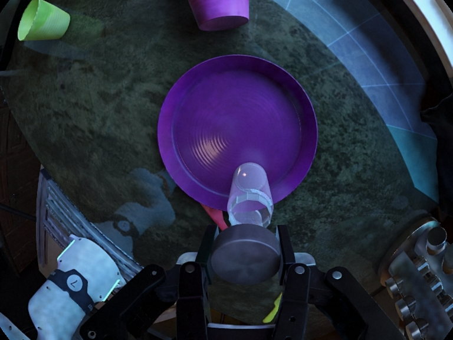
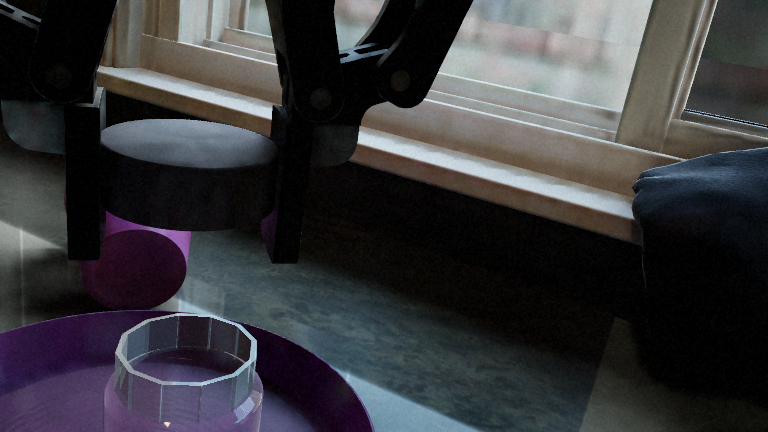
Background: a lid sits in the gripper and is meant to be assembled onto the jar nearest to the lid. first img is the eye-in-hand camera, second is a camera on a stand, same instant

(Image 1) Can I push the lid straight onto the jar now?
No. Shift the lid 2.3 mm right and 2.6 mm away from the camera. Then push it straight on.
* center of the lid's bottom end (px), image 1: (246, 248)
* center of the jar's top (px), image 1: (250, 217)
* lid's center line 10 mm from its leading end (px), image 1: (245, 259)
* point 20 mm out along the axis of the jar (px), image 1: (250, 232)
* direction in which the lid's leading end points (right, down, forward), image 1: [0.12, -0.36, 0.93]
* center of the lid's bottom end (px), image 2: (189, 198)
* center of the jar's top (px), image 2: (189, 346)
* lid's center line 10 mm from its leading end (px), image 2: (190, 160)
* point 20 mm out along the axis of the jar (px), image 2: (193, 279)
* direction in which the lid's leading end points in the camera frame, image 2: [-0.15, 0.92, 0.35]
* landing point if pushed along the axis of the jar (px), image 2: (180, 341)
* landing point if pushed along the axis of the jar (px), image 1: (247, 214)
